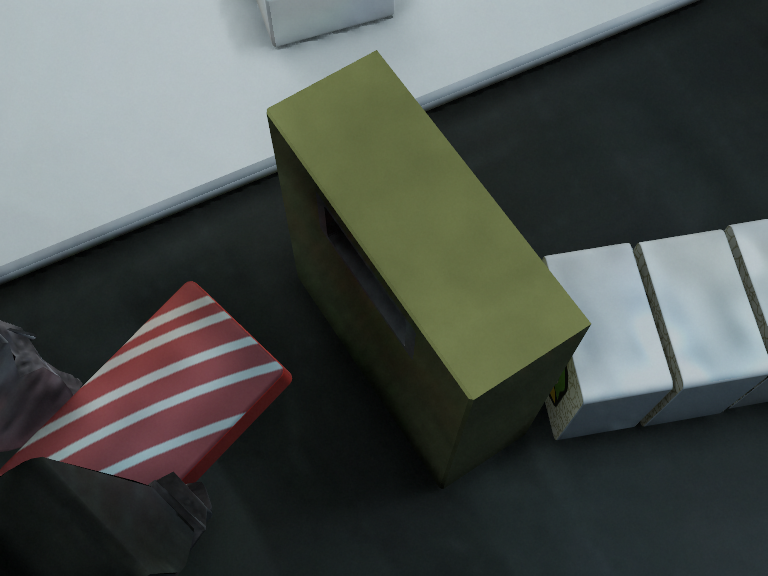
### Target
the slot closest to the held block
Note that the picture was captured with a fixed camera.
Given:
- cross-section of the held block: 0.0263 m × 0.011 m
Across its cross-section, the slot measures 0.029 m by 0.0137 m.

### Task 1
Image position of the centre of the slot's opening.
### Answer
(364,276)

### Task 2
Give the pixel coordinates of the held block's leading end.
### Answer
(243,328)

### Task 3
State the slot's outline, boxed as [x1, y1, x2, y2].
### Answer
[324, 205, 406, 346]

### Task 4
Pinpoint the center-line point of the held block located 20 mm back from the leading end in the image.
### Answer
(169,404)

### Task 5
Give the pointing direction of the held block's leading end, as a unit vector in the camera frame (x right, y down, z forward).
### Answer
[0.69, -0.72, 0.12]

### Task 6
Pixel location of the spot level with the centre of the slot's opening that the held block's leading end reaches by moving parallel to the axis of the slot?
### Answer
(353,263)

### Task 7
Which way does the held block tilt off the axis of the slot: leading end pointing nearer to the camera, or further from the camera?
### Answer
Nearer

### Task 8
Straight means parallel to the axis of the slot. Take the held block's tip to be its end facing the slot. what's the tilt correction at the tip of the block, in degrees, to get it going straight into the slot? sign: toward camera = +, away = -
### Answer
-5°

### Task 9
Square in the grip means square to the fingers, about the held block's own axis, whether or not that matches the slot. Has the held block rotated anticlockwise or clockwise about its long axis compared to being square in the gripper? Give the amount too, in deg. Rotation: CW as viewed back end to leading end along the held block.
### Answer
5° clockwise

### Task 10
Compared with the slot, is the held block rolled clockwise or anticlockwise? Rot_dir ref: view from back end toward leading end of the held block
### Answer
Clockwise

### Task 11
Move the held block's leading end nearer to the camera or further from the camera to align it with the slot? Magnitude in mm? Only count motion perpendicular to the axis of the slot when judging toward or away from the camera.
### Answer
2.6 mm nearer

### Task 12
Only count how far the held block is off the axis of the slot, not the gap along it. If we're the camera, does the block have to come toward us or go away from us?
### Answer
toward us

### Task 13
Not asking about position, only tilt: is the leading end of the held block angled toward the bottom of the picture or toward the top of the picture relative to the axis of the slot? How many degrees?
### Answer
15° up

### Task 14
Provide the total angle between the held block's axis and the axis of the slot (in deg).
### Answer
16

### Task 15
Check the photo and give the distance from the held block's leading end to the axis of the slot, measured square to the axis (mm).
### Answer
4.2
